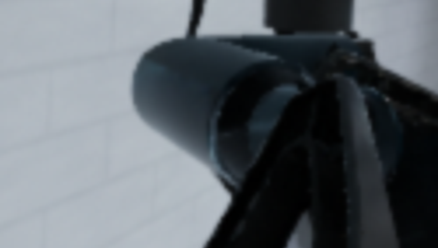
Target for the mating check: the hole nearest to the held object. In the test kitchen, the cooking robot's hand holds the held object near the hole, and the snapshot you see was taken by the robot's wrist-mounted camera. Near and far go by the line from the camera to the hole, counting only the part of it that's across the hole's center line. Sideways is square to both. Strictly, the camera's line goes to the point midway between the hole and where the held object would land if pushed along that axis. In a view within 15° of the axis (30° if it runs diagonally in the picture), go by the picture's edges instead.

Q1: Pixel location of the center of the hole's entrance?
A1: (270, 126)

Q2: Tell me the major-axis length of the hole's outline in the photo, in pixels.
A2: 119 px

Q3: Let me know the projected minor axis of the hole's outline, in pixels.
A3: 100 px

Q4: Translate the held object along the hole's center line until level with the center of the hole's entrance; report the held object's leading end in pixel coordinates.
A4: (277, 129)

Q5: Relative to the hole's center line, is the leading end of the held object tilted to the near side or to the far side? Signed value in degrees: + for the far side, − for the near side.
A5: -2

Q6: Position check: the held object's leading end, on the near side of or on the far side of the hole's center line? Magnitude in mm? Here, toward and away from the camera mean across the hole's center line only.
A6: far side, 1.7 mm

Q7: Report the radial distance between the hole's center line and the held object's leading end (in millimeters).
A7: 1.7 mm
